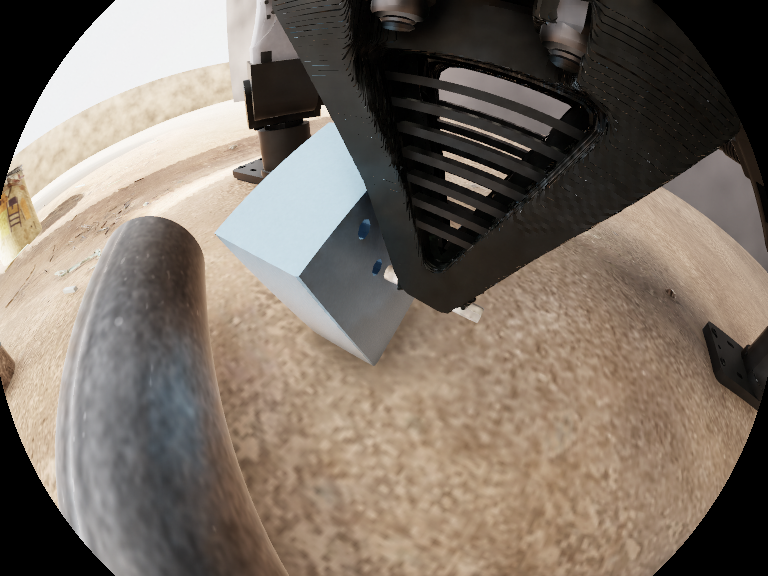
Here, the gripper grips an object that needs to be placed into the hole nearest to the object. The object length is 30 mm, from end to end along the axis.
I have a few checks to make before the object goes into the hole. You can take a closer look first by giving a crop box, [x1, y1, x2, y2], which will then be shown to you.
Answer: [330, 220, 430, 320]
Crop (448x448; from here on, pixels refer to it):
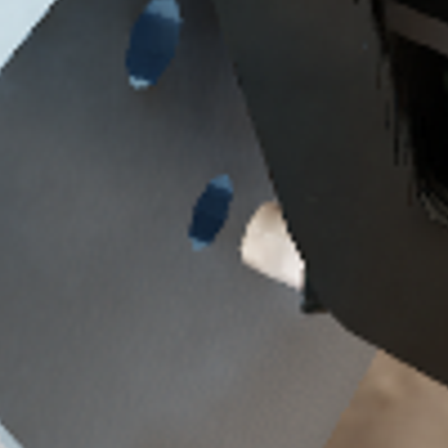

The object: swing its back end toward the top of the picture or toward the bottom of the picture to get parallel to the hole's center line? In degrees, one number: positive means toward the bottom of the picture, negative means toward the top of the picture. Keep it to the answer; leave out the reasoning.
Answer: -3

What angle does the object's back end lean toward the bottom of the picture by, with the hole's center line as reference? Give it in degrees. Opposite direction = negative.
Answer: +3

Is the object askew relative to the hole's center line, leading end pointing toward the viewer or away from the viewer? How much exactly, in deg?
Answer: toward, 4 deg
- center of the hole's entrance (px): [211, 212]
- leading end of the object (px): [255, 229]
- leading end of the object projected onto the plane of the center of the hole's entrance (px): [213, 212]
